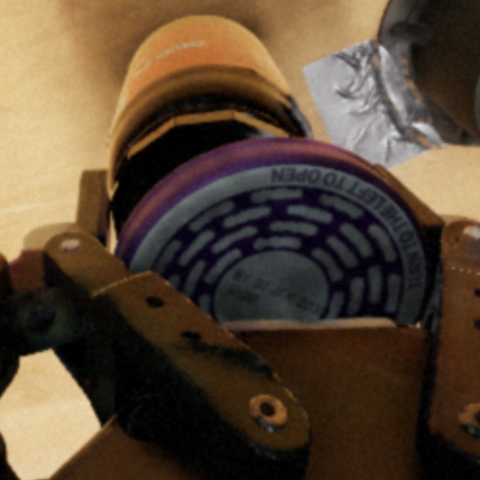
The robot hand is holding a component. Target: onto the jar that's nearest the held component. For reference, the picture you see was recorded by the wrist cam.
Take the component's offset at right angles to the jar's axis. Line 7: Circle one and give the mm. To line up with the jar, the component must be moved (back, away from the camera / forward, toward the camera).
Back, away from the camera, 5.0 mm

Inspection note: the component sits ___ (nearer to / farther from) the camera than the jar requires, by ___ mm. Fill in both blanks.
Nearer to, 5.0 mm

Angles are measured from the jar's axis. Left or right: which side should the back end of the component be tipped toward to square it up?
Left

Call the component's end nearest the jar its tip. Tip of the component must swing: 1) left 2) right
2

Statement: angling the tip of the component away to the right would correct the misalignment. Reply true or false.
true

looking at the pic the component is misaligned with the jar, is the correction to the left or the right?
to the left

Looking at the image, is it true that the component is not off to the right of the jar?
No
